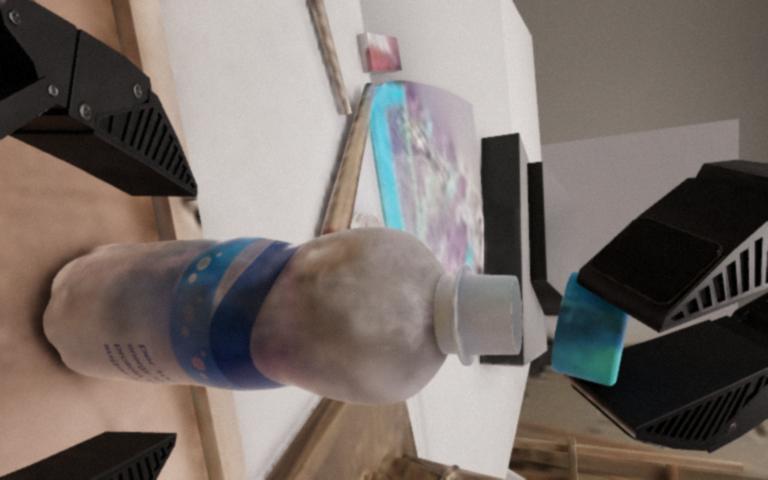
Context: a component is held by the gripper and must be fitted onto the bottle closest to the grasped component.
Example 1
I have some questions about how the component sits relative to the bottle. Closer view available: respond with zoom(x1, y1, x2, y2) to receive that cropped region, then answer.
zoom(480, 200, 670, 390)
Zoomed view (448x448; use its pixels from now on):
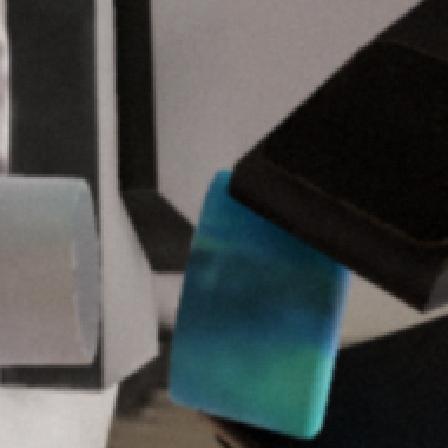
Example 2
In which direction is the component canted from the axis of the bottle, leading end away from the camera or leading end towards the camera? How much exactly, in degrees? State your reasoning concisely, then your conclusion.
If it were straight, the component would be seen about 87° from end-on
It's seen about 84° from end-on
Its back end leans 87 - 84 = 3° towards the camera, so its leading end points away from the camera
Final answer: 3° away
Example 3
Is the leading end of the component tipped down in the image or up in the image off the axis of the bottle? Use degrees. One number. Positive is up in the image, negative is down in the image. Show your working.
Leading end at [196, 284]
10 mm back along its center line: [279, 305]
If it were straight, that would be at [281, 286]
The difference has a component of 19.1 px down in the image
At about 8.05 px/mm, that's 19.1 / 8.05 = 2.4 mm
Its back end leans asin(2.4 / 10) = 14° that way, so its leading end points up in the image
Final answer: 14
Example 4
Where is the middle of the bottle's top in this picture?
[86, 270]
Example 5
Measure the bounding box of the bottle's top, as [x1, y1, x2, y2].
[71, 177, 100, 365]
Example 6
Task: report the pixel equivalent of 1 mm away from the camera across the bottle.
1.1
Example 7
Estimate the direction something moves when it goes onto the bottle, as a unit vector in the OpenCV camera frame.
[-0.91, 0.06, 0.41]
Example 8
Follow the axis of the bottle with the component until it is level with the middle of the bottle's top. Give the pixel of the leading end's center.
[88, 283]
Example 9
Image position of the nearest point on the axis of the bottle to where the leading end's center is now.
[195, 271]
